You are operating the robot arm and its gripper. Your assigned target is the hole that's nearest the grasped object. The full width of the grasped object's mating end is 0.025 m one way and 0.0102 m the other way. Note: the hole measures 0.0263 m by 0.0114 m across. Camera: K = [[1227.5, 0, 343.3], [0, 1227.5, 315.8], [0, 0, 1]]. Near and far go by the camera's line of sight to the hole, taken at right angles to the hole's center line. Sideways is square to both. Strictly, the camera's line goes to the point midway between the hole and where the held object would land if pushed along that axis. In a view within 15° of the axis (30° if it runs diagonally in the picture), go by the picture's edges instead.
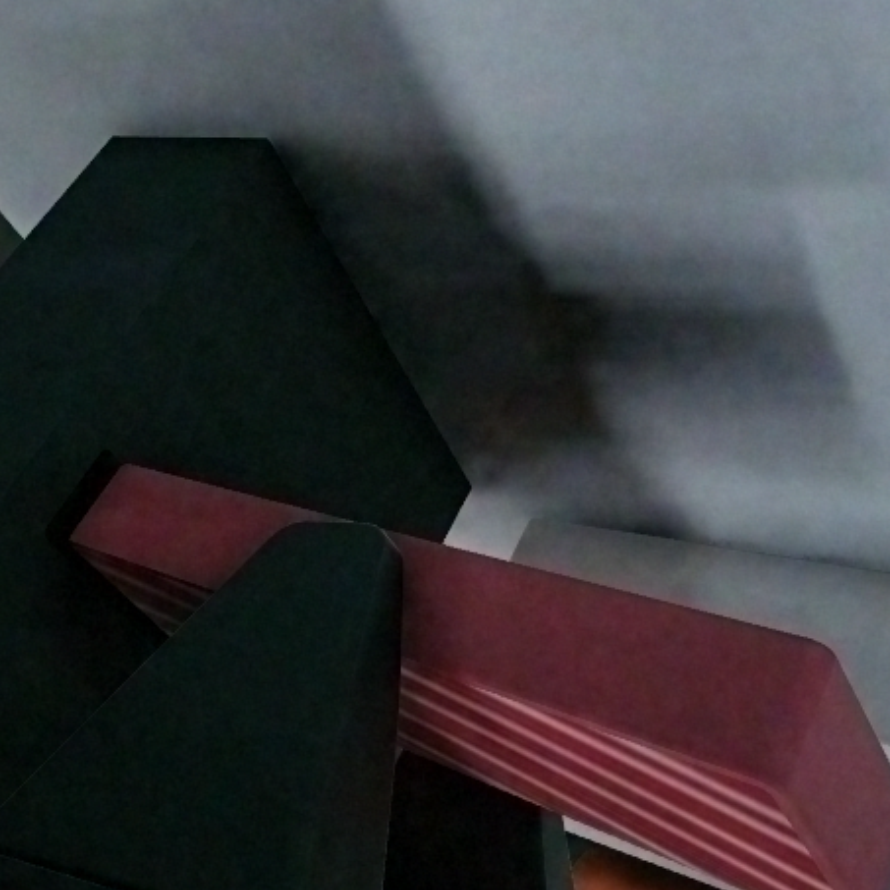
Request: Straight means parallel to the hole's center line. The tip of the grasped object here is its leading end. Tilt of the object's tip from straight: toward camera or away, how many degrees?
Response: Away, 6°
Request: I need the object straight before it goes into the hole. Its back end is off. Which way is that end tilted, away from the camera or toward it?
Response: Toward the camera.
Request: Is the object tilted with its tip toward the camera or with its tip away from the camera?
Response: It's tilted 6° with its tip away from the camera.
